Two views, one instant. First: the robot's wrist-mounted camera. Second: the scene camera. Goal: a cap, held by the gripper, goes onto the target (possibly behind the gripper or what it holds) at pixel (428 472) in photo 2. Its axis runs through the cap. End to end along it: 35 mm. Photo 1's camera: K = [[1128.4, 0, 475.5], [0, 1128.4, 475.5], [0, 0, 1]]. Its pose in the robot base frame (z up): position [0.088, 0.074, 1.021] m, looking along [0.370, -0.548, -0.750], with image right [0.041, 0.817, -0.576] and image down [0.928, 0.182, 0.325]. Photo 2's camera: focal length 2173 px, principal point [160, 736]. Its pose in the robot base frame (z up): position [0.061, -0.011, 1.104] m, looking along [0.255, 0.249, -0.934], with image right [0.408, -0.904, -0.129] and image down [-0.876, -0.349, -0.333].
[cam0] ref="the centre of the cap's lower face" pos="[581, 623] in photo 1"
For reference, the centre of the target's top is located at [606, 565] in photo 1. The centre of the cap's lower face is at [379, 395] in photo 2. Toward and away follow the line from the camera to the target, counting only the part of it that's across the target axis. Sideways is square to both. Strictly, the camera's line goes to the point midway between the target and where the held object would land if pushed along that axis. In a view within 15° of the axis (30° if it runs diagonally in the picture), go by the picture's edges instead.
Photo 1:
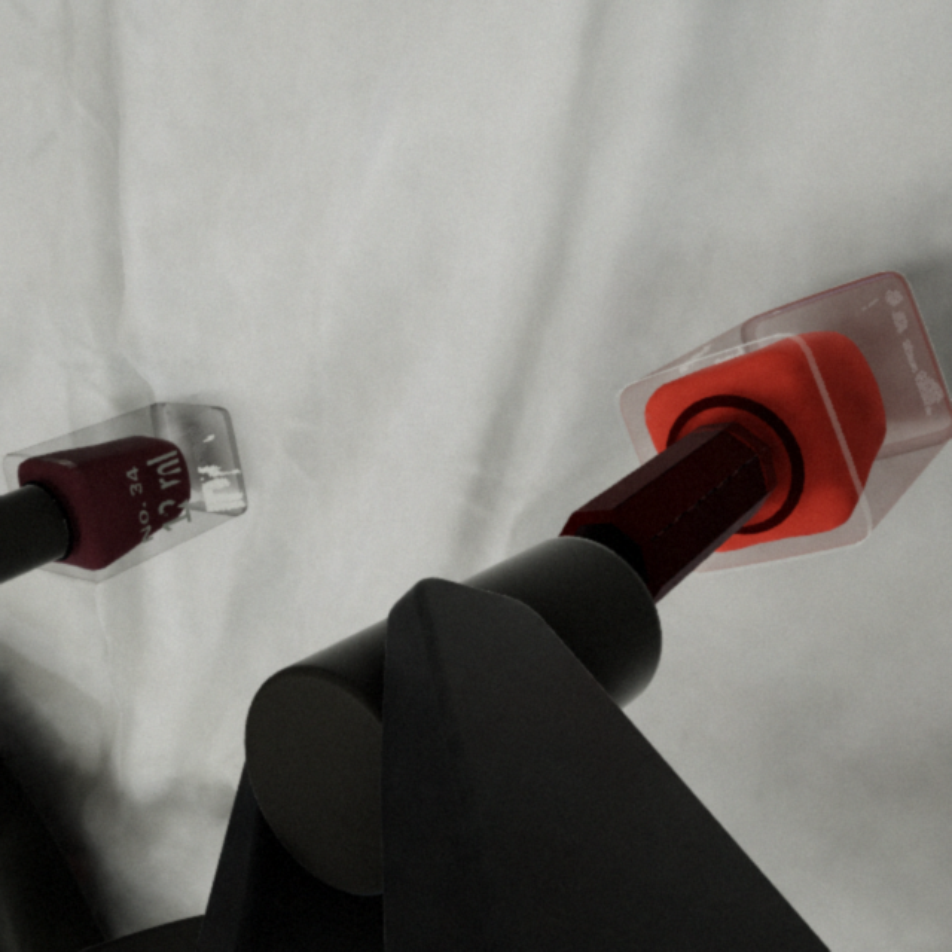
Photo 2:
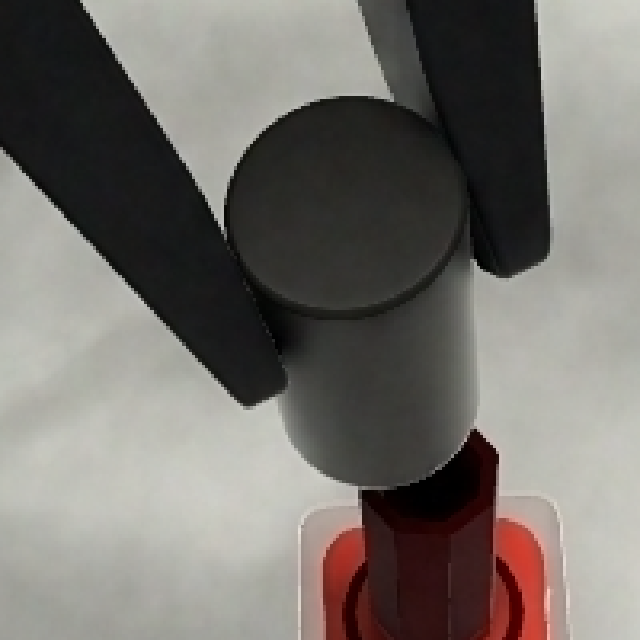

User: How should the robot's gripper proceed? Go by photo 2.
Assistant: Tilt the cap's tail end 2° right and 6° away from the camera, pivoting on its leading end. Shift the cap 3.9 mm right and 1.5 mm toward the camera. Then push it straight on.
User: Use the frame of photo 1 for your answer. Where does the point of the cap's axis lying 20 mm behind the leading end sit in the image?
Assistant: [452, 704]
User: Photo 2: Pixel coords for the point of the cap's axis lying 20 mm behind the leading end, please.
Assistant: [360, 293]
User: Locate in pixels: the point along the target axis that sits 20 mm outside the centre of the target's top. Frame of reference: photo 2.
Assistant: [425, 361]
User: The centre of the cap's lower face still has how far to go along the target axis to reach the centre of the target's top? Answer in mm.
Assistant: 12.2 mm
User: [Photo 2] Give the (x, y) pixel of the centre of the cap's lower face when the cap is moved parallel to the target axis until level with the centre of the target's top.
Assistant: [384, 460]
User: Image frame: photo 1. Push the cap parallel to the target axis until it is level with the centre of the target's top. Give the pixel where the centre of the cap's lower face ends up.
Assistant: [642, 572]
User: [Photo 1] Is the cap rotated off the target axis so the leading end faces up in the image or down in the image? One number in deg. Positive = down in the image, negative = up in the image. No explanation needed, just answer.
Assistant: 5
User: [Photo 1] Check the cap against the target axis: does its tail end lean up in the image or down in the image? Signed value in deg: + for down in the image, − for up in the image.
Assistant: -5
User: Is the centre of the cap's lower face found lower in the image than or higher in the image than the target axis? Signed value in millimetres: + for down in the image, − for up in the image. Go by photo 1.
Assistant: 2.8
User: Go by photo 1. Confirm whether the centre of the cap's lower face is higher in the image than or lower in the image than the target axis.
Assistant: lower
